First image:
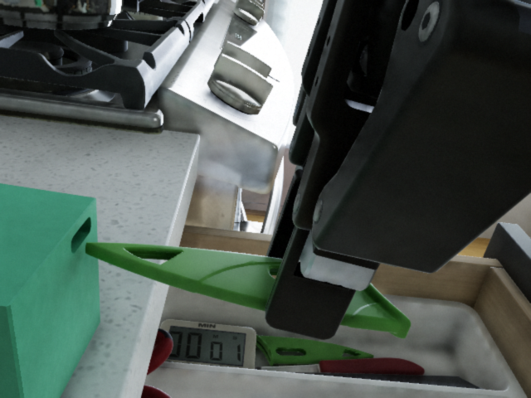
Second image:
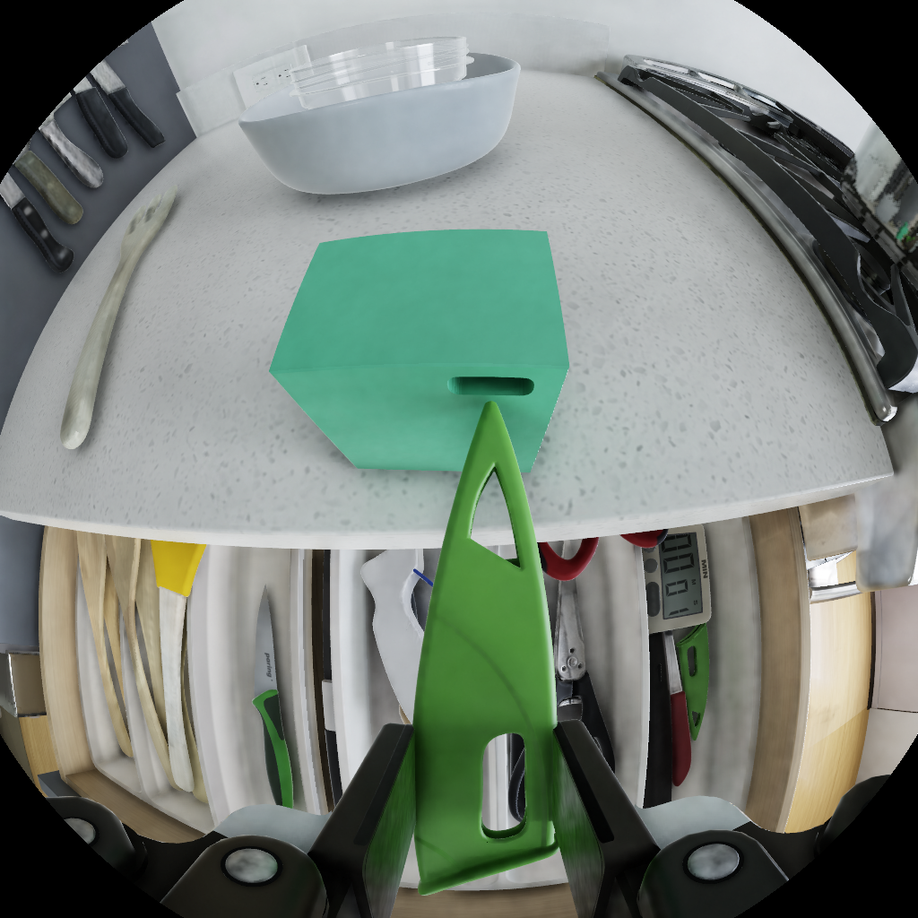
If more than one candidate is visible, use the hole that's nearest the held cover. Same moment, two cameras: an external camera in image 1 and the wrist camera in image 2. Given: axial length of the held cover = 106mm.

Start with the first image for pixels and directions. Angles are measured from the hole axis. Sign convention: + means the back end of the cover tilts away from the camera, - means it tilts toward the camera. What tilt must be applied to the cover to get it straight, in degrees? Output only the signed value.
-2
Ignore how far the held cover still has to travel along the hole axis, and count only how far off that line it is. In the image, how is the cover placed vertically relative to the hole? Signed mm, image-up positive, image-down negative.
-3.9 mm
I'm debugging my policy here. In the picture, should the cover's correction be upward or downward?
Upward
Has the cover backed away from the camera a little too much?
Yes
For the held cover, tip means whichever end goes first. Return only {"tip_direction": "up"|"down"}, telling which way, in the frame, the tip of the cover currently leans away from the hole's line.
{"tip_direction": "up"}
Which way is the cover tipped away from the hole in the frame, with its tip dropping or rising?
rising
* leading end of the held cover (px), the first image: (86, 247)
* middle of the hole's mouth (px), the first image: (81, 234)
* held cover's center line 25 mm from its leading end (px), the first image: (162, 263)
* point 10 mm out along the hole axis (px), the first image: (112, 239)
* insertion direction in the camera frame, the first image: [-0.99, -0.15, -0.01]
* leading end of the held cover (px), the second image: (491, 405)
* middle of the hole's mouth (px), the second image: (490, 386)
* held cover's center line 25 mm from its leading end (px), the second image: (487, 538)
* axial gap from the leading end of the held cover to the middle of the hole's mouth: 1.3 mm
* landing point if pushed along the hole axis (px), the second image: (491, 399)
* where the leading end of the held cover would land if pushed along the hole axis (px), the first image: (82, 247)
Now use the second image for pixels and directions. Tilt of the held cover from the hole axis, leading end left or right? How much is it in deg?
0 deg
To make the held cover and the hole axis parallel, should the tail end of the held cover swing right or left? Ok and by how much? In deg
0 deg
